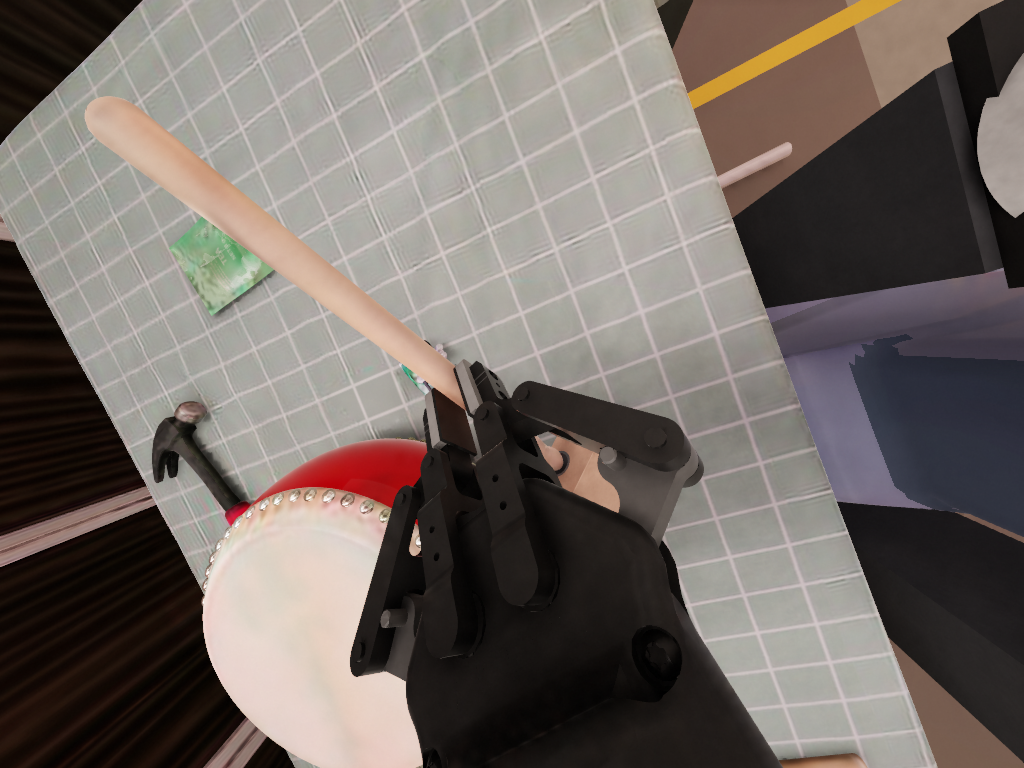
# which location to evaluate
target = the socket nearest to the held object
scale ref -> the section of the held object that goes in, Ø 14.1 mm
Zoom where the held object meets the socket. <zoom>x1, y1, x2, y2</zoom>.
<zoom>500, 430, 600, 530</zoom>
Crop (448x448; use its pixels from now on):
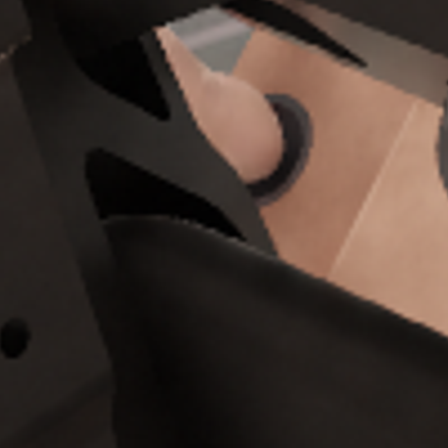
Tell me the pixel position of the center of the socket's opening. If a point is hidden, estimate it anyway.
(259, 150)
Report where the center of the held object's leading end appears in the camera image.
(267, 159)
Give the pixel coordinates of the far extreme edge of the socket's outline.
(230, 128)
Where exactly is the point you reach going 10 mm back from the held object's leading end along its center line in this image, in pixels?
(227, 129)
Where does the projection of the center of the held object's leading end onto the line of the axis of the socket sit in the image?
(253, 146)
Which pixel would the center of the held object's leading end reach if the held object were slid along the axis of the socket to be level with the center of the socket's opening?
(273, 164)
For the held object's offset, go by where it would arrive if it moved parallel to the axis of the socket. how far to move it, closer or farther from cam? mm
farther, 4.0 mm
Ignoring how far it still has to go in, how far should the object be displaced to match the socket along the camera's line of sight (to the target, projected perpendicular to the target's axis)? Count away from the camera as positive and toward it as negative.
+4.0 mm
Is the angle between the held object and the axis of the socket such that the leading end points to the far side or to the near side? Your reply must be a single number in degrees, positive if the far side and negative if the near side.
0
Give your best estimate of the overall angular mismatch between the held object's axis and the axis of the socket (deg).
1
